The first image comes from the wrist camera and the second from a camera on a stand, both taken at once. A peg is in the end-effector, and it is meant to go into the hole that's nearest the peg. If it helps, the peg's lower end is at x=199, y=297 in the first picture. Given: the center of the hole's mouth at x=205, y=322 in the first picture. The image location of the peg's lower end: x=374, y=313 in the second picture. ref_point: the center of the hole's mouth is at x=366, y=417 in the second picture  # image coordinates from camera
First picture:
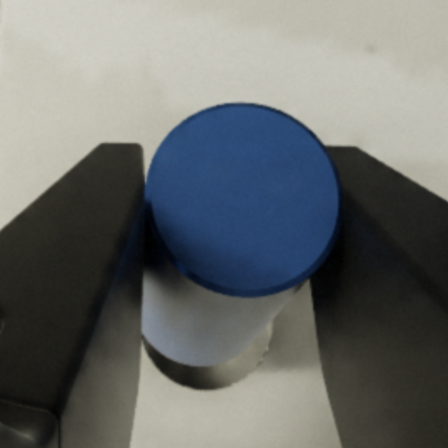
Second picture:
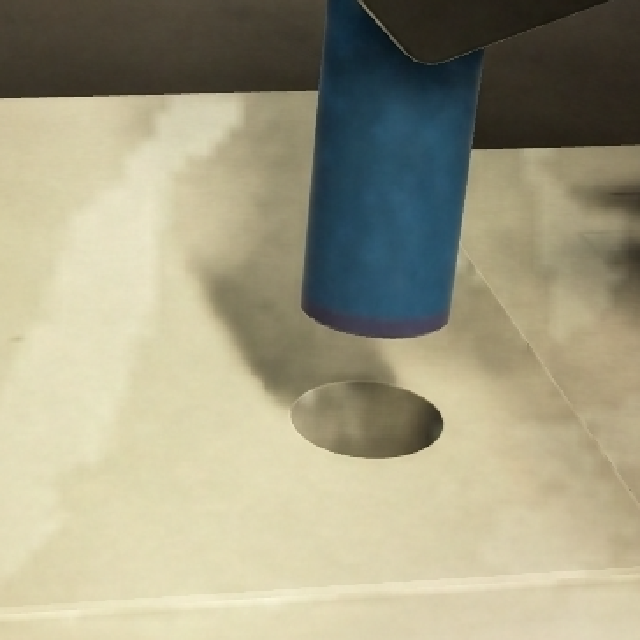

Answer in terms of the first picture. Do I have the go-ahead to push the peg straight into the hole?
No. Swing the peg's top 6° left and 4° up in the image, pivoting on its bottom. Then guide it straight in.
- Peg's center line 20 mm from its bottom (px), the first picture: x=213, y=265
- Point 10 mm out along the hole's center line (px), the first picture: x=203, y=304
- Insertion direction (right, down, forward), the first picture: [0.08, 0.43, 0.90]
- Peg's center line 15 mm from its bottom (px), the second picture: x=388, y=177
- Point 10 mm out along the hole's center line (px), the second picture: x=372, y=337
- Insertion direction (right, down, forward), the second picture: [-0.01, 0.89, 0.45]
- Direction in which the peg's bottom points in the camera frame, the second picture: [-0.06, 0.94, 0.35]
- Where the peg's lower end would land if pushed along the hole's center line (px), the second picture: x=366, y=418
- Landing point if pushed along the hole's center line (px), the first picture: x=202, y=321
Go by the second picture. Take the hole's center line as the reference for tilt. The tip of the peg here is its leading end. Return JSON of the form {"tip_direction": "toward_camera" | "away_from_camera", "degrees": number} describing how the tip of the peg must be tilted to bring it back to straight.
{"tip_direction": "away_from_camera", "degrees": 7}
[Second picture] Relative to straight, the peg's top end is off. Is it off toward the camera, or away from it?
away
